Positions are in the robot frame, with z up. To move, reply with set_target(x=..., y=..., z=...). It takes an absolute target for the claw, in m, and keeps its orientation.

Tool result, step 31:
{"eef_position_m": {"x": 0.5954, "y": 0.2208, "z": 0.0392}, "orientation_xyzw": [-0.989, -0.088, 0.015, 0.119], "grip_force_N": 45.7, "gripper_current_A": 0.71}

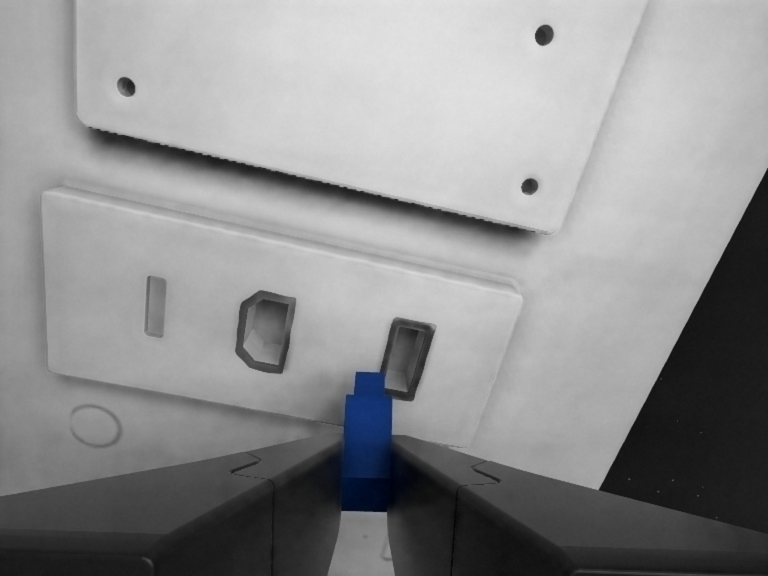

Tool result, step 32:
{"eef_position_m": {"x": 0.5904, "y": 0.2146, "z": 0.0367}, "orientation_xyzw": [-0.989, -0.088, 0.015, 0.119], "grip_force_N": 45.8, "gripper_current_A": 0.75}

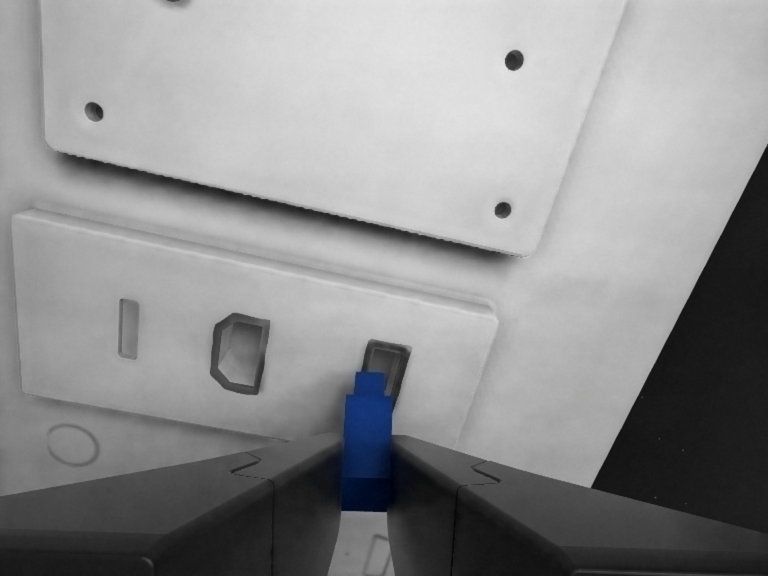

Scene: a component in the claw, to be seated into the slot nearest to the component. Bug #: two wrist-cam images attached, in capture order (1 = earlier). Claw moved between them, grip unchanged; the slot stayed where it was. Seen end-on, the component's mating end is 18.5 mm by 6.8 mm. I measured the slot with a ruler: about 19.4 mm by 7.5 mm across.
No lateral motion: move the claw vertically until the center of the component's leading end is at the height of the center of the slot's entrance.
set_target(x=0.5904, y=0.2146, z=0.0283)

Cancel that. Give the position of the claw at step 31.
{"x": 0.5954, "y": 0.2208, "z": 0.0392}
